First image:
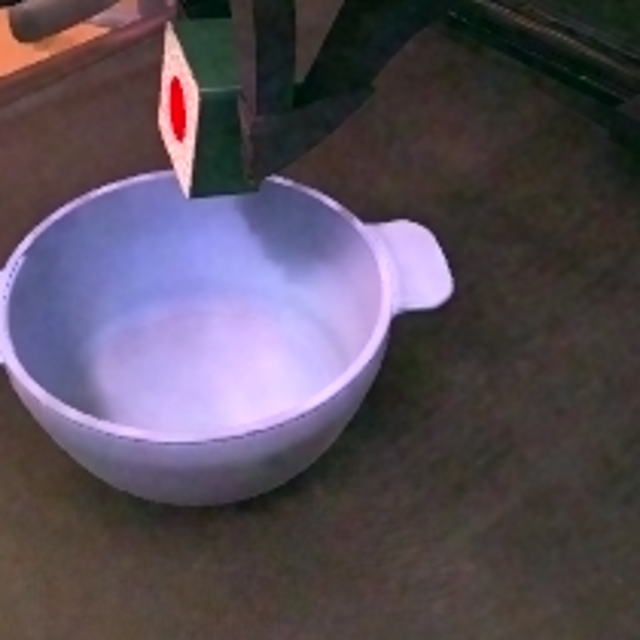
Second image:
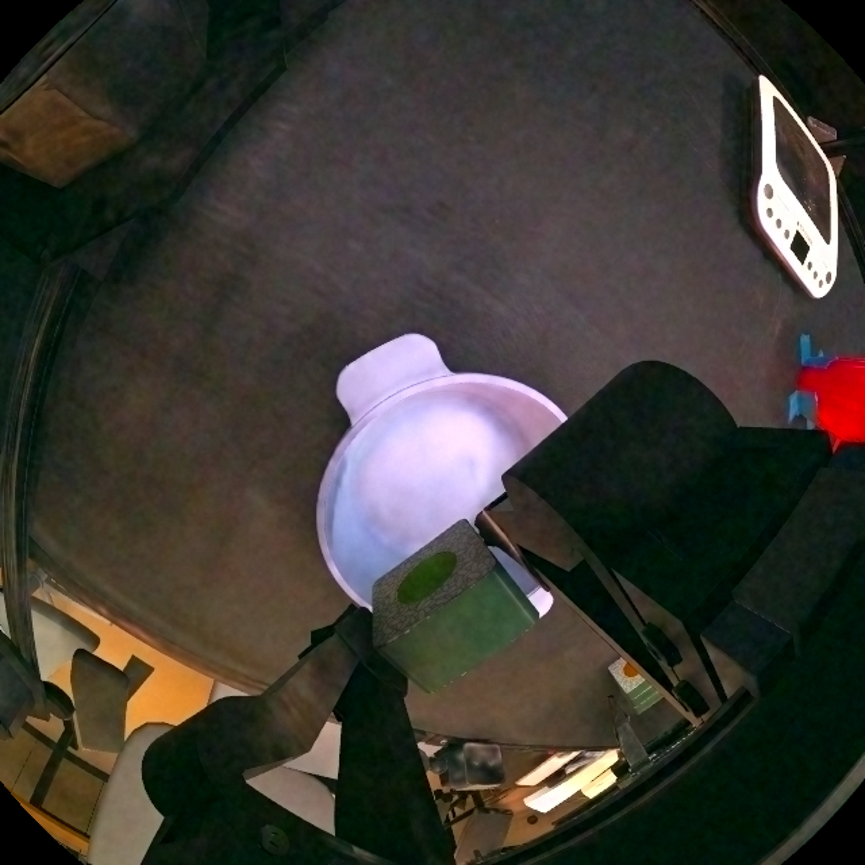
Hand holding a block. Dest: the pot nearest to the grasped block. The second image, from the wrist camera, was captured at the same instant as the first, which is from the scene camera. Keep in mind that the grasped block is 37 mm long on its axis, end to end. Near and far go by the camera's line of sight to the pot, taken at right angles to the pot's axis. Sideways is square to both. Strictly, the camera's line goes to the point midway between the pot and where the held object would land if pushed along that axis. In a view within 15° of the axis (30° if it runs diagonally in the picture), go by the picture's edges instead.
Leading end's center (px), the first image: (207, 160)
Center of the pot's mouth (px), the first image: (191, 286)
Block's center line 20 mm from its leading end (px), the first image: (214, 104)
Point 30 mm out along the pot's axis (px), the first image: (183, 209)
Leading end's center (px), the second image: (436, 573)
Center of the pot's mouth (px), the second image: (465, 522)
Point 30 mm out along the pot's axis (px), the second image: (487, 561)
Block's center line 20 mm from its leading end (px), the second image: (447, 603)
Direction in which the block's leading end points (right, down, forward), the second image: [-0.14, -0.09, 0.99]
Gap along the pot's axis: 34 mm
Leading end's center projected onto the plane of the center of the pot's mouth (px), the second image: (421, 525)
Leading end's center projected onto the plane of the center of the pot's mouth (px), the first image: (214, 249)
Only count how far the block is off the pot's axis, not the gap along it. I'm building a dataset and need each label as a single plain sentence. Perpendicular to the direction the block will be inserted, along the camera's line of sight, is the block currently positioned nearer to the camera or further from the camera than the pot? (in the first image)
It is positioned further from the camera.
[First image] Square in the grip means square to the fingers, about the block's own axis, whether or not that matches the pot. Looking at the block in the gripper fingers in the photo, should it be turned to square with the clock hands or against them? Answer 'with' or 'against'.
against
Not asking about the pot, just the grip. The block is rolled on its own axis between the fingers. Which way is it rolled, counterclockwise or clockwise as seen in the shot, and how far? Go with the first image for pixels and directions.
Clockwise, 3°
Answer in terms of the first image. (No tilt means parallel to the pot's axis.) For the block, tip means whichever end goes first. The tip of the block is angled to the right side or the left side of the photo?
It is angled to the left side.
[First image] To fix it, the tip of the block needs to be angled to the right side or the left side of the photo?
It needs to be angled to the right side.
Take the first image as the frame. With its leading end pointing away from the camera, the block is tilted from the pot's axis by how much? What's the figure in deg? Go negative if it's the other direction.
2
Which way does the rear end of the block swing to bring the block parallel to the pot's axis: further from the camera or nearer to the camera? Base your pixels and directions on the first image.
Further
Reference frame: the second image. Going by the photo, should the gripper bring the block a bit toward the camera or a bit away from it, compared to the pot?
A bit away from the camera, 7 mm.
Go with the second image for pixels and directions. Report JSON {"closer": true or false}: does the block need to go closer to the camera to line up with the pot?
{"closer": false}
